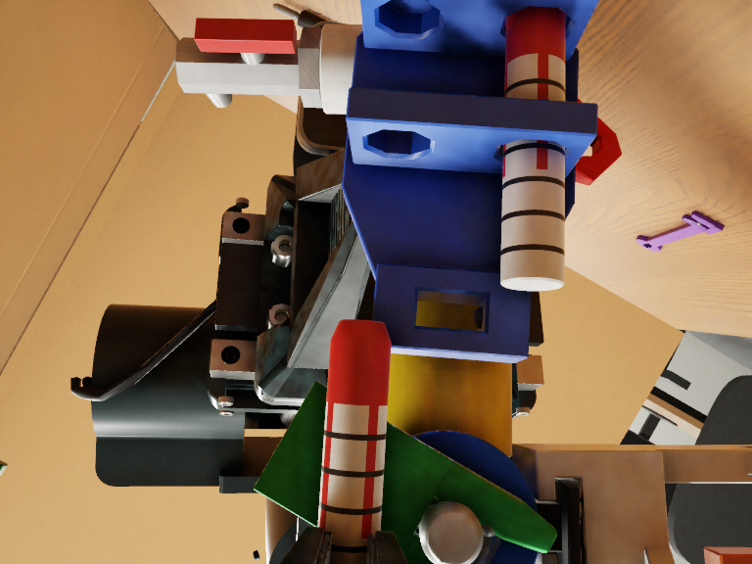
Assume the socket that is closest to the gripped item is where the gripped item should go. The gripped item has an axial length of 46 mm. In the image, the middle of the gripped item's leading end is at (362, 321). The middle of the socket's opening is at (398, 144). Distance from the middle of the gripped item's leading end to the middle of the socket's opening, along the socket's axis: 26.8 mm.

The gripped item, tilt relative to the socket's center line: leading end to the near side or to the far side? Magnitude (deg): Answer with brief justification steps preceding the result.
If it were straight, the gripped item would be seen about 83° from end-on
It's seen about 87° from end-on
Its tail end leans 87 - 83 = 4° to the far side, so its leading end points to the near side
So: 4° to the near side

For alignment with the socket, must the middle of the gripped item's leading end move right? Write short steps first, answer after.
Leading end at (362, 321), socket at (398, 144)
Gap along the axis ≈ 26.8 mm
Pushed straight in, it lands at (374, 150)
Its miss has a component of 23.4 px left
Scale that way ≈ 6.51 px/mm
Offset = 23.4 / 6.51 = 3.6 mm
So: yes

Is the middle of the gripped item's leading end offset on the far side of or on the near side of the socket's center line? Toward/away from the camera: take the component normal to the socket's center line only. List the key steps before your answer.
Leading end at (362, 321), socket at (398, 144)
Gap along the axis ≈ 26.8 mm
Pushed straight in, it lands at (374, 150)
Its miss has a component of 7.3 px to the far side
Scale that way ≈ 2.5 px/mm
Offset = 7.3 / 2.5 = 2.9 mm
So: far side
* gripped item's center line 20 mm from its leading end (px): (353, 459)
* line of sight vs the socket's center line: 68°
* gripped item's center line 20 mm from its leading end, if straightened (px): (352, 460)
